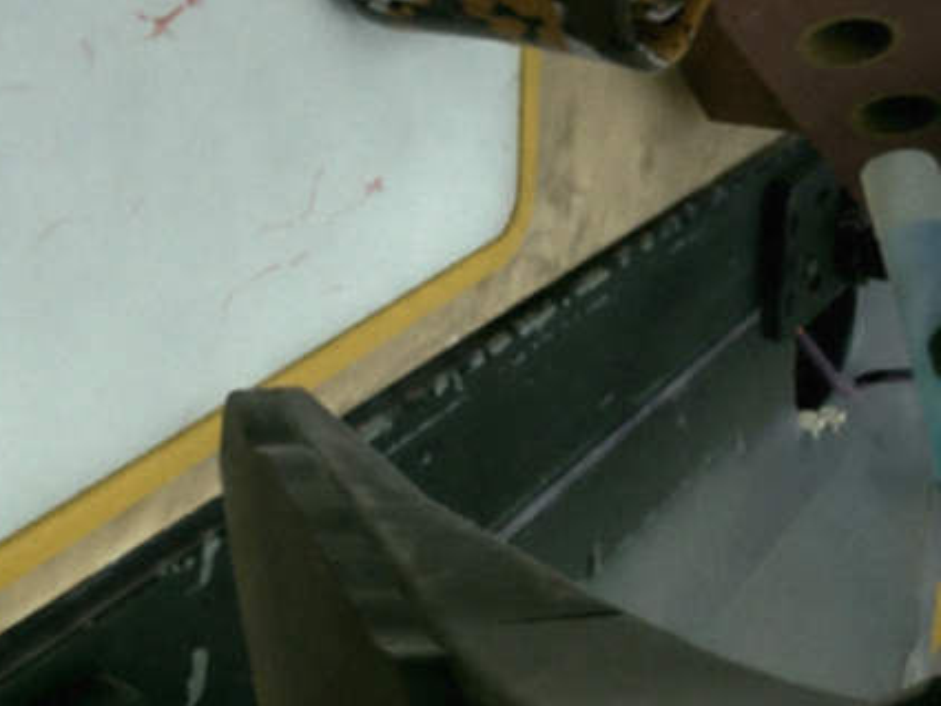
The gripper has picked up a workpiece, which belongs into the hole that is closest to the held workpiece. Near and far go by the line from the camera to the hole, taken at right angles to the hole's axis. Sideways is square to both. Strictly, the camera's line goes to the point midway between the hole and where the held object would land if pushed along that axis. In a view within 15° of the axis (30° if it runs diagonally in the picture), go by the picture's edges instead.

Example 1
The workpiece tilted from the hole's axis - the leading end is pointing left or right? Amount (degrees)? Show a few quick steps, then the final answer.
Leading end at [897, 165]
50 mm back along its center line: [937, 312]
If it were straight, that would be at [923, 316]
The difference has a component of 14.2 px right
At about 3.96 px/mm, that's 14.2 / 3.96 = 3.6 mm
Its rear end leans asin(3.6 / 50) = 4° that way, so its leading end points left
=> left, 4°
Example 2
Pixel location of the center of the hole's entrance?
[898, 115]
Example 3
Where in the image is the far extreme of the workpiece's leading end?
[900, 182]
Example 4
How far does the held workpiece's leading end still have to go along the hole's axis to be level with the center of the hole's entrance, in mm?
18.7 mm
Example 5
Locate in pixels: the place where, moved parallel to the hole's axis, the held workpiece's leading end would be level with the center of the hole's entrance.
[888, 113]
